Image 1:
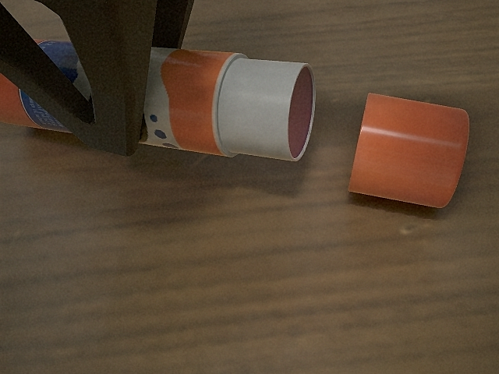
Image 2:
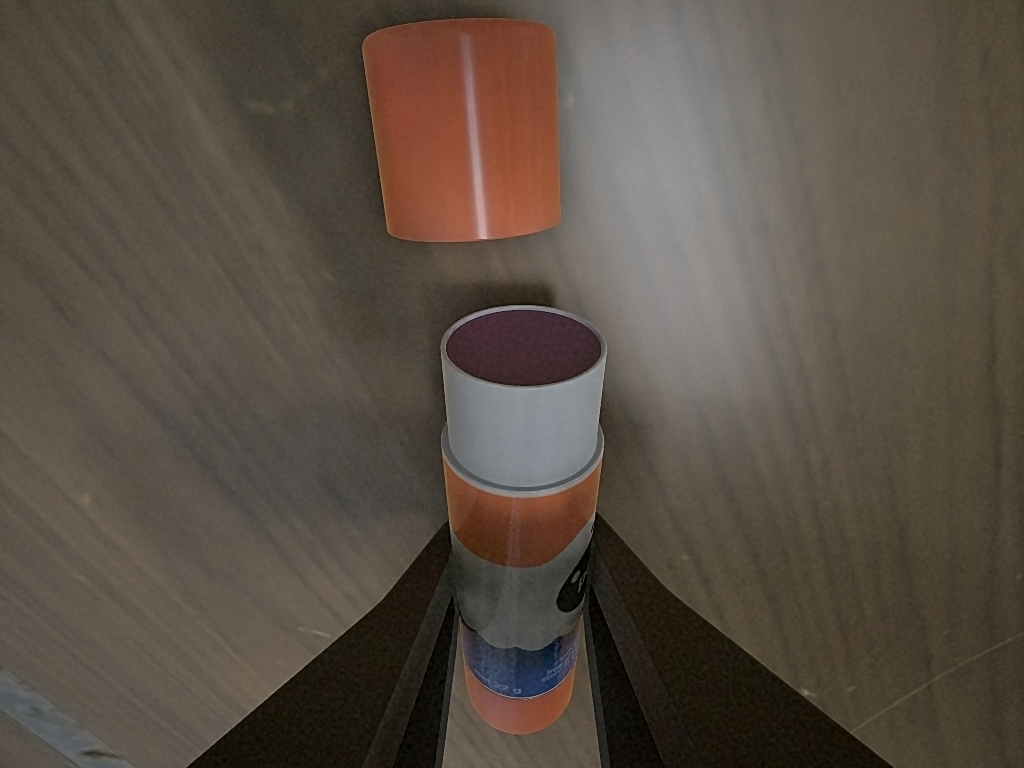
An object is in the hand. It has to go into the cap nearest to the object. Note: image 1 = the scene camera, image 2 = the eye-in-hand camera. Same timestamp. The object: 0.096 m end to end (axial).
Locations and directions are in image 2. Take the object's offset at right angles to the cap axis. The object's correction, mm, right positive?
-6.3 mm

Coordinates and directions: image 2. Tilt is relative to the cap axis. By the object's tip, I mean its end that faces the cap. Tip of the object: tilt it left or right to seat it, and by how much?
Left by 3°

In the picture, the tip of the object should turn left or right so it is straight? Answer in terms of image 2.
left

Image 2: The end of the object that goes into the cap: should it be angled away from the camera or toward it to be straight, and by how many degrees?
Away from the camera, 8°

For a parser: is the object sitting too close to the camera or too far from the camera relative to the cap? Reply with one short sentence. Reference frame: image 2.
It is too close to the camera.

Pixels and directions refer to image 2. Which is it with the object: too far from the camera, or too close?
Too close to the camera, 14.6 mm.

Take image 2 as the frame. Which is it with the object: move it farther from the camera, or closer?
Move it farther from the camera, 14.6 mm.
